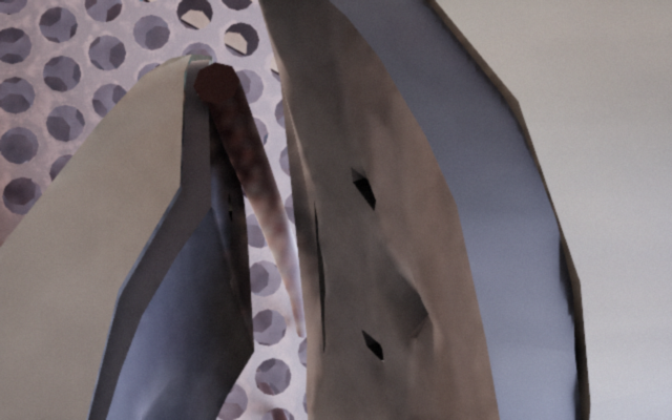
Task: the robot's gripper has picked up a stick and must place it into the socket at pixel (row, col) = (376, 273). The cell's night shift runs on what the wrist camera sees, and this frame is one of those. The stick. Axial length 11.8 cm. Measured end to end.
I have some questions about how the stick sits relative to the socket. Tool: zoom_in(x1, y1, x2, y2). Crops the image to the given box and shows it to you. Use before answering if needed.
zoom_in(170, 200, 380, 410)
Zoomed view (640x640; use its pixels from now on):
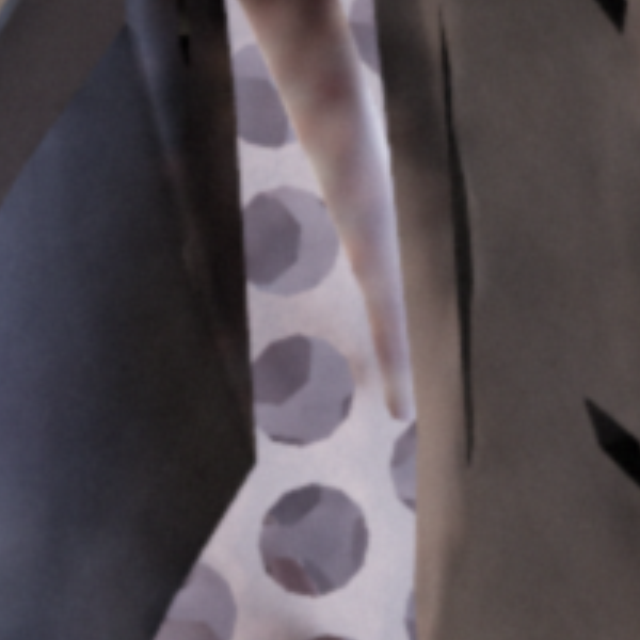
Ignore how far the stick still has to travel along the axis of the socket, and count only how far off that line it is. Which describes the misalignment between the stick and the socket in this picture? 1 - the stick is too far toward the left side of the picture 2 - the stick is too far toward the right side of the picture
2
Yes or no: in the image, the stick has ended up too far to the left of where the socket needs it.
No
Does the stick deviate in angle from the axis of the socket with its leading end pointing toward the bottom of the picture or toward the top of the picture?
down
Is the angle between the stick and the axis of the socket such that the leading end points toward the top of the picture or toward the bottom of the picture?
down
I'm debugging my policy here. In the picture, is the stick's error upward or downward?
Upward
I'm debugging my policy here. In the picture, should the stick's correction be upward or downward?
Downward
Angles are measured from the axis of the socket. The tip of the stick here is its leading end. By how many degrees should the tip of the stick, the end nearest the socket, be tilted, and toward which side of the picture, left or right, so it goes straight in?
9° to the left
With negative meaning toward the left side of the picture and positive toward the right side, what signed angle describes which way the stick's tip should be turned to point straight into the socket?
-9°
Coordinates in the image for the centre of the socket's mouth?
(313, 540)
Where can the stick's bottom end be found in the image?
(406, 402)
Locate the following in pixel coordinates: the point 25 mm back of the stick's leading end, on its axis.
(386, 344)
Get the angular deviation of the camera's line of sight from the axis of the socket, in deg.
9
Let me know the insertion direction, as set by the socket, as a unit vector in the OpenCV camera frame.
[-0.16, 0.09, 0.98]
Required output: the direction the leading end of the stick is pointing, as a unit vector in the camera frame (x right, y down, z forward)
[0.01, 0.30, 0.96]
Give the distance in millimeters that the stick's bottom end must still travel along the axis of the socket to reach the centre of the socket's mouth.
Can't tell exactly when looking along the axis: about 0 to 10 mm. A look from the side would settle it.
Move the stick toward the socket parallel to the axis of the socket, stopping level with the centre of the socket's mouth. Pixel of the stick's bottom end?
(398, 397)
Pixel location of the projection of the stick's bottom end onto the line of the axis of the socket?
(319, 549)
